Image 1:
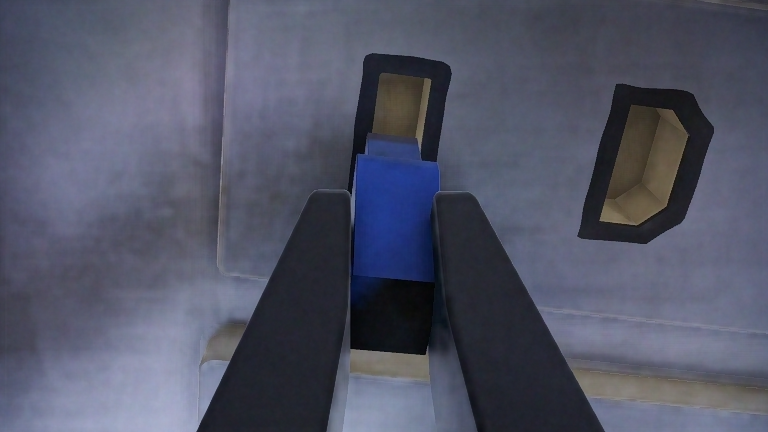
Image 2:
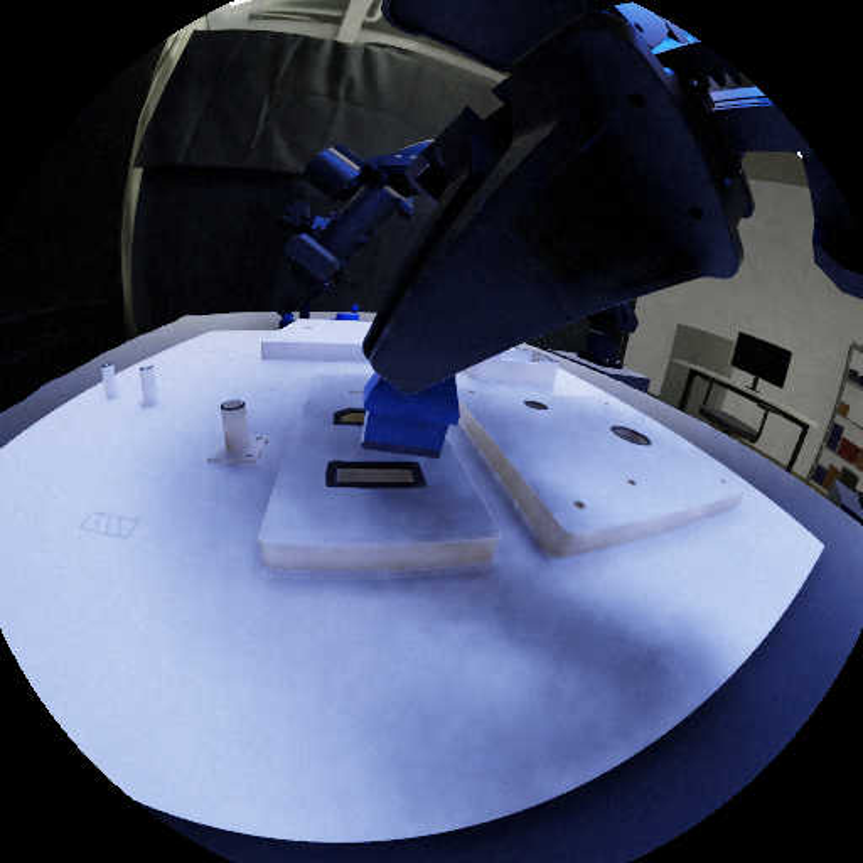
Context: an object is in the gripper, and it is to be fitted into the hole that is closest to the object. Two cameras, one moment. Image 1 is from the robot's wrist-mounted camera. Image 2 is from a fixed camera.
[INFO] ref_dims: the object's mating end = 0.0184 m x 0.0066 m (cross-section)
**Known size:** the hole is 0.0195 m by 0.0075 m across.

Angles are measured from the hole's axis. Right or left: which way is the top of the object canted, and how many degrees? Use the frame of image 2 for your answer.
Right, 7 degrees
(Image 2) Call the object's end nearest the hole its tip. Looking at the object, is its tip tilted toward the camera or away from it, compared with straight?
toward
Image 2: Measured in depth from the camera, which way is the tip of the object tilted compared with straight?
Toward the camera
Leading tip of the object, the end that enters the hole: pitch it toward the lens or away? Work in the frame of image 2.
Away
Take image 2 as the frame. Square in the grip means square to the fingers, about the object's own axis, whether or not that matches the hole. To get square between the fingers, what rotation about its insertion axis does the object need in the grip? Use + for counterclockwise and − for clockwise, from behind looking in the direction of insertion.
6°
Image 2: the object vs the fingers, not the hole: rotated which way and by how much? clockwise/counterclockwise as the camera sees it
clockwise, 6°
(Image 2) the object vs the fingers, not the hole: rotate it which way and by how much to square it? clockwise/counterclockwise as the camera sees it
counterclockwise, 6°
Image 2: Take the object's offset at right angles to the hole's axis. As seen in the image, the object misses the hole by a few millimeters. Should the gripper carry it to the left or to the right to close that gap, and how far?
To the left, 5.6 mm
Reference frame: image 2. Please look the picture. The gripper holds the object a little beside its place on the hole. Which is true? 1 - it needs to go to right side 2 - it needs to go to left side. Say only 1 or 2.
2
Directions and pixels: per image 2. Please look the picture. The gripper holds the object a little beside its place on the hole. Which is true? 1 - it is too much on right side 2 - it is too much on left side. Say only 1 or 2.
1
